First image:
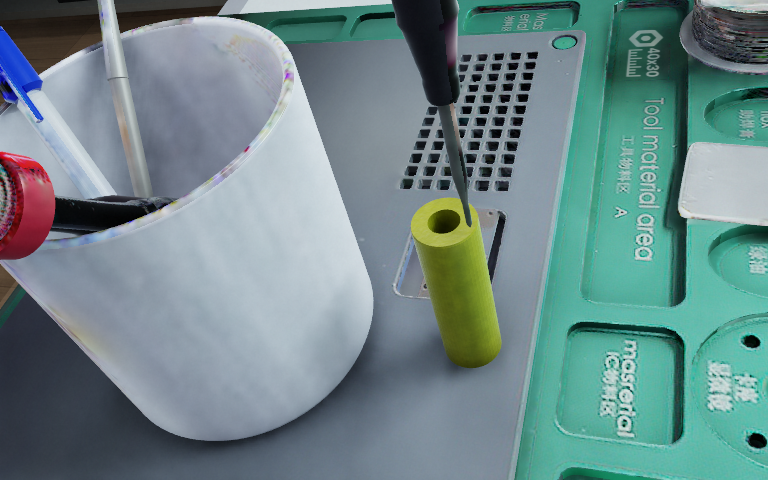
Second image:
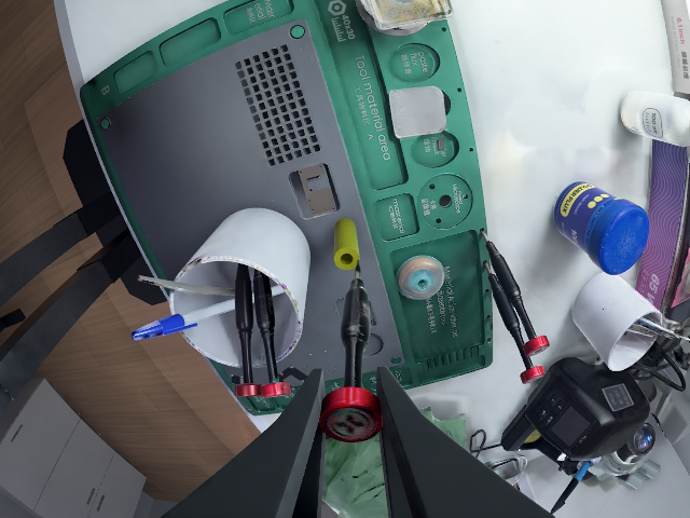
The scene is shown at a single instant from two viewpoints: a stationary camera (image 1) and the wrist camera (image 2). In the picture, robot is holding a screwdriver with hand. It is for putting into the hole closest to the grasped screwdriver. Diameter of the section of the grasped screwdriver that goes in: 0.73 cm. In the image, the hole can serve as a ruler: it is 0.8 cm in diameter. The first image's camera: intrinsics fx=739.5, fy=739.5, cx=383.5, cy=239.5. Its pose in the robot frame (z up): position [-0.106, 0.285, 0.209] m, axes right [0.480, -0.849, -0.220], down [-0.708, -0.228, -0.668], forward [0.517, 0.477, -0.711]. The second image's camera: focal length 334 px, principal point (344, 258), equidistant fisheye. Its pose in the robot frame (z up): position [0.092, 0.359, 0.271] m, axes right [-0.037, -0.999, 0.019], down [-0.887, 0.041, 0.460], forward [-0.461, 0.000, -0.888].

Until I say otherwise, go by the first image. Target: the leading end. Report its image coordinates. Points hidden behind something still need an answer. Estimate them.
(470, 226)

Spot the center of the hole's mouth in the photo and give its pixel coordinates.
(443, 221)

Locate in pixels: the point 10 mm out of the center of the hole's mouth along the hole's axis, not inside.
(436, 191)

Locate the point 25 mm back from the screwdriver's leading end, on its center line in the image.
(452, 136)

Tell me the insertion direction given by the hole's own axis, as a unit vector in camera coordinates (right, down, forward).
[0.22, 0.67, 0.71]

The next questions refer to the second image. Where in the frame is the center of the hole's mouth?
(346, 259)

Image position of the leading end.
(358, 259)

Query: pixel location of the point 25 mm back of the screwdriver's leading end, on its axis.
(357, 276)

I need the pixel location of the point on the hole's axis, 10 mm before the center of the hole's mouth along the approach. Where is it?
(347, 266)

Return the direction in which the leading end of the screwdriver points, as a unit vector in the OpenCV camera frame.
[0.05, -0.37, 0.93]

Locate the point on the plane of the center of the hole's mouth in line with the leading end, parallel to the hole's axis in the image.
(358, 259)

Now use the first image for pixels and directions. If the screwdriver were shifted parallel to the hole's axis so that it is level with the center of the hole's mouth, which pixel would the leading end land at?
(470, 229)

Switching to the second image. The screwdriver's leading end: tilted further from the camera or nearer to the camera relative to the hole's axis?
further

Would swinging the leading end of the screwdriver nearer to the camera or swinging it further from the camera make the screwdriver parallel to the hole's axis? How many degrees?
nearer, 6 degrees

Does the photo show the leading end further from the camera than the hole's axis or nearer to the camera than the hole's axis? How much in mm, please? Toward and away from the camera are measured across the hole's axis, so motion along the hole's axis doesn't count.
further, 0.8 mm

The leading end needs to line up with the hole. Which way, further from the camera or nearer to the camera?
nearer

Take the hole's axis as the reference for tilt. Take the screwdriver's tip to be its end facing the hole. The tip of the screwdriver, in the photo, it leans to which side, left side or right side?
right

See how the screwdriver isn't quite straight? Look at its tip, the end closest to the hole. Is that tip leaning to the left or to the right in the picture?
Right
